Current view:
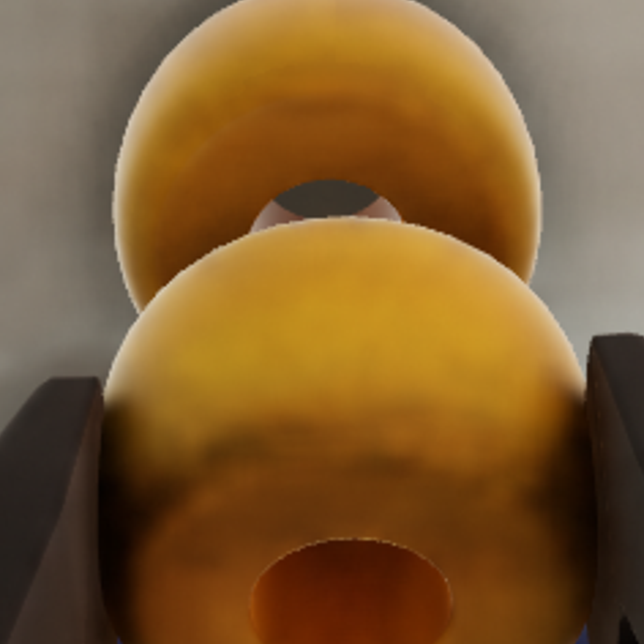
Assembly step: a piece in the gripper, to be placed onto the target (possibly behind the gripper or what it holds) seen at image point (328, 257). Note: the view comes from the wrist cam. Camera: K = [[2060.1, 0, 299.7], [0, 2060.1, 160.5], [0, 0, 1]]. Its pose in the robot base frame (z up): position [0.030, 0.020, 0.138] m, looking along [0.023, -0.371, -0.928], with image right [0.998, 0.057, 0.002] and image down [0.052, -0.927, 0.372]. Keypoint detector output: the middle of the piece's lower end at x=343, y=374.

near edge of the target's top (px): x=320, y=70
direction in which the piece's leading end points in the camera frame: [-0.01, -0.59, 0.81]
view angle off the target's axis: 25°
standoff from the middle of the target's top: 11 mm
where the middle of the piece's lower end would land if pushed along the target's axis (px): x=339, y=297
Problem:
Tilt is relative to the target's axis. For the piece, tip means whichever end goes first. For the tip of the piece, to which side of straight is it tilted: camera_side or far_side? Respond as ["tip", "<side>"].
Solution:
["tip", "camera_side"]
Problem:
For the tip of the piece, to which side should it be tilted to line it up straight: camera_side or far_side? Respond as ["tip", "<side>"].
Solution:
["tip", "far_side"]
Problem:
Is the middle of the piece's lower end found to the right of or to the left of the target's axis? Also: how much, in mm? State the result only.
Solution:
right, 1 mm
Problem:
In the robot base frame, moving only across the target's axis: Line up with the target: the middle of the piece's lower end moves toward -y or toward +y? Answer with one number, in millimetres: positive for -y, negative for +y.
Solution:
-3
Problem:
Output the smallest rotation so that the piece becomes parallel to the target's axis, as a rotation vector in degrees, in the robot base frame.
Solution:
[-14, -1, 0]
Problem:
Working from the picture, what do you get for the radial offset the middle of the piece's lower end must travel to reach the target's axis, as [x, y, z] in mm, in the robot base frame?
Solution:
[-0.9, 2.8, 0.0]
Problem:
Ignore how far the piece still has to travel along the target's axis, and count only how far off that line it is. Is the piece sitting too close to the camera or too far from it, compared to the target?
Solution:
Too far
